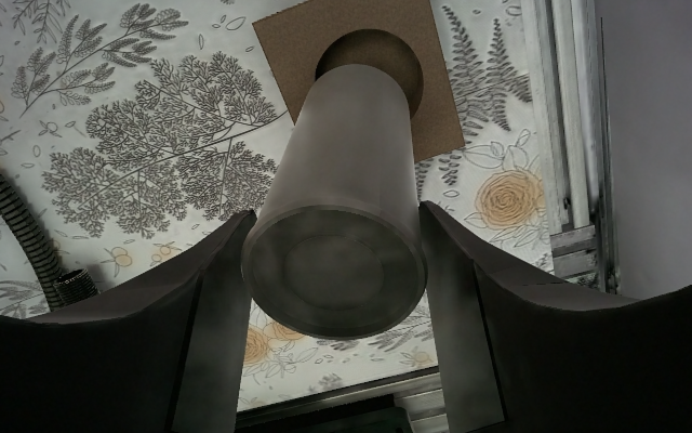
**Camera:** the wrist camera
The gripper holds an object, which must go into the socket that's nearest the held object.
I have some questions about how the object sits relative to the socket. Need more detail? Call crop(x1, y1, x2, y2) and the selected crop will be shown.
crop(220, 10, 600, 390)
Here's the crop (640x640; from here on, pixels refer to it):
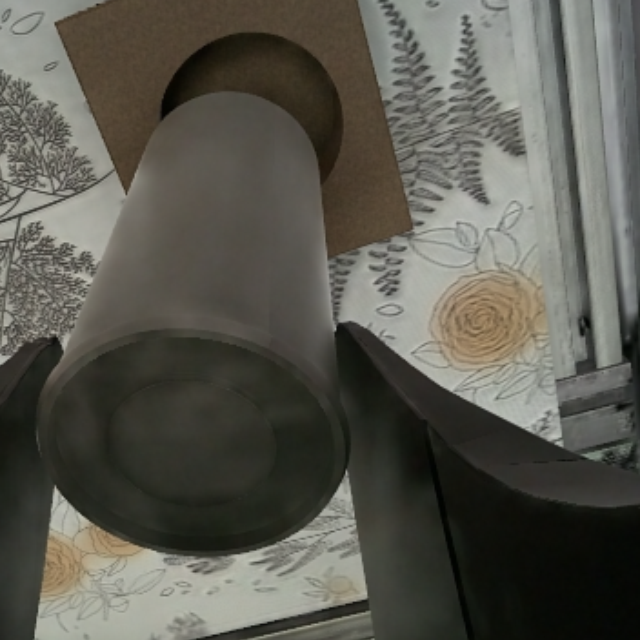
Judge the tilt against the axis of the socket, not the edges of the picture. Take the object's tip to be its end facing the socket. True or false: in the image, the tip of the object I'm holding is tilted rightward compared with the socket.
True
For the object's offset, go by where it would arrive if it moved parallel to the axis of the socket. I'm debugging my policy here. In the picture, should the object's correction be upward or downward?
Upward
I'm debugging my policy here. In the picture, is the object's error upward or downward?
Downward
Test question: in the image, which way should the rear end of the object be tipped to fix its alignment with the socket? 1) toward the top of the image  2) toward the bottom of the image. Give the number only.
1
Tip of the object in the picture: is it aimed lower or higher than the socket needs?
higher
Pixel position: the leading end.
[229, 178]
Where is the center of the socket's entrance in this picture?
[250, 132]
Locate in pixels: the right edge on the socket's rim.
[343, 132]
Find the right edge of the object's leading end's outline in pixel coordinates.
[317, 181]
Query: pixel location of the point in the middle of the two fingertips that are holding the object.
[200, 325]
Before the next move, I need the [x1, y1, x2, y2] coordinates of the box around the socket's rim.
[157, 32, 343, 221]
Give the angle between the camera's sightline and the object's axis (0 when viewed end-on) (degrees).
23 degrees
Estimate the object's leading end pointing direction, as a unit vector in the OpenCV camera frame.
[0.08, -0.58, 0.81]
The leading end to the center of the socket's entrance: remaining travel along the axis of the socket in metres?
Unclear when looking along the axis: probably 0.000 to 0.023 m. A look from the side would help.
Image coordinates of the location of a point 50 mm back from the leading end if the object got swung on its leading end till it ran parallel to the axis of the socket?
[236, 237]
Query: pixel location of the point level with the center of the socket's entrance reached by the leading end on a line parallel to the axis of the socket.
[229, 172]
